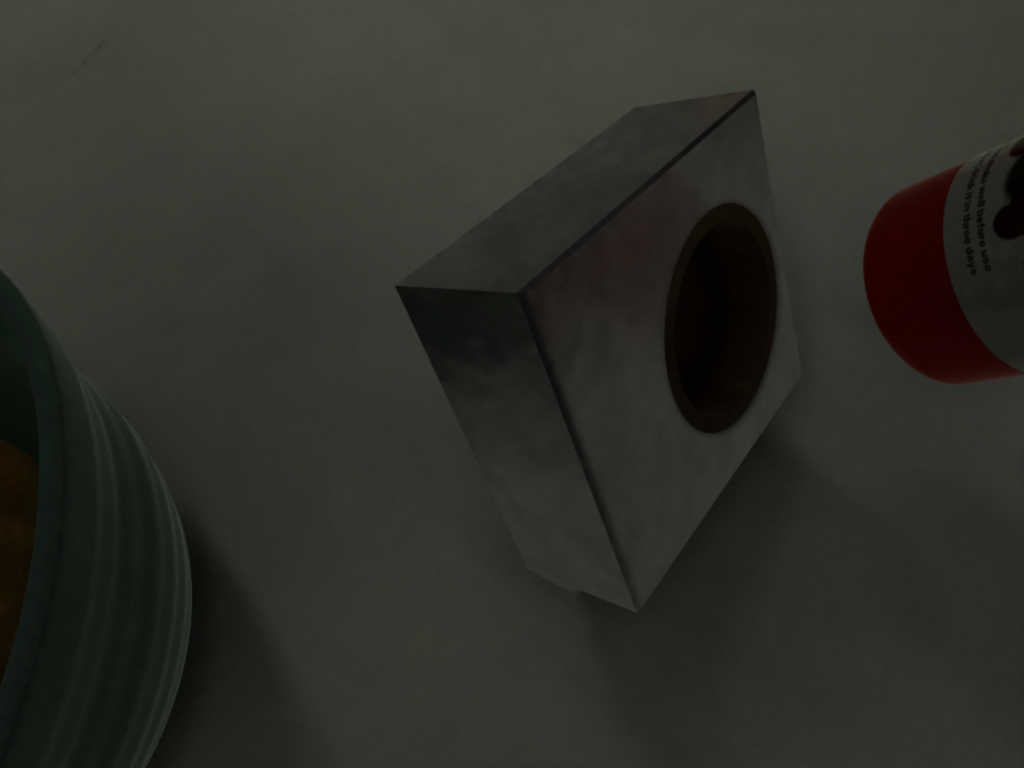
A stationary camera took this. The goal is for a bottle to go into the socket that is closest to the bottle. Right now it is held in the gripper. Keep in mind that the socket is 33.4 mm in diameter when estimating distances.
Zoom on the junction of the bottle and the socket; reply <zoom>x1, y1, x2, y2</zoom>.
<zoom>404, 0, 1024, 620</zoom>
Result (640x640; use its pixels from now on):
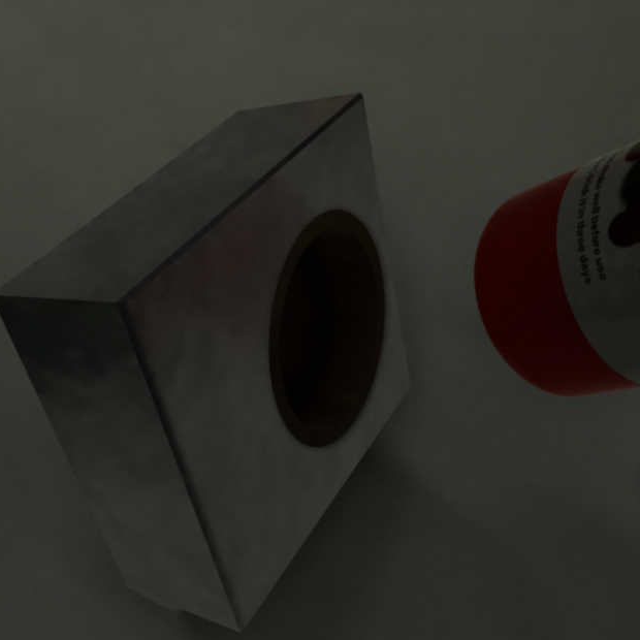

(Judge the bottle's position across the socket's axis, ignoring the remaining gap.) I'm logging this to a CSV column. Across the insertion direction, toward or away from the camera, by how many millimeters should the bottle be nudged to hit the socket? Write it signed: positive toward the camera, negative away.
12.8

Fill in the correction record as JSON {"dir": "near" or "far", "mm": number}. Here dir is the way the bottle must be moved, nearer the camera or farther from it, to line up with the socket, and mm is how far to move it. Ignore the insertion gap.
{"dir": "near", "mm": 12.8}

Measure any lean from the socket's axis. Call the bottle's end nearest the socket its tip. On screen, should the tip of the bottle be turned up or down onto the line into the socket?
up

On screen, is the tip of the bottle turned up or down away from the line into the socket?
down

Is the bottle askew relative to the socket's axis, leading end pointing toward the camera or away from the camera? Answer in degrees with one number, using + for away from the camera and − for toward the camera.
22

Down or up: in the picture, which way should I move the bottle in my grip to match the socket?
down

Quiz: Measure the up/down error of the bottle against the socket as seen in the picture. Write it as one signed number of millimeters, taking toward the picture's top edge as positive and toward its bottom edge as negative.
+6.8 mm

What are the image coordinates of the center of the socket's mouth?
(332, 330)

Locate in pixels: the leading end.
(536, 298)

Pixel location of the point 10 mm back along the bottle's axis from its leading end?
(601, 279)

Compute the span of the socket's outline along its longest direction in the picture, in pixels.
204 px

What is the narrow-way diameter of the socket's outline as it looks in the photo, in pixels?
96 px

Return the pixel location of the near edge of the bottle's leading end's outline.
(469, 305)

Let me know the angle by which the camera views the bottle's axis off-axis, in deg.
56 degrees

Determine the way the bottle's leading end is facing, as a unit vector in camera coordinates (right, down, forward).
[-0.41, 0.15, 0.90]

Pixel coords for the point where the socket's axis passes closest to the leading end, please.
(505, 343)

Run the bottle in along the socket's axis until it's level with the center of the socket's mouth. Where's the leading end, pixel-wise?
(370, 292)
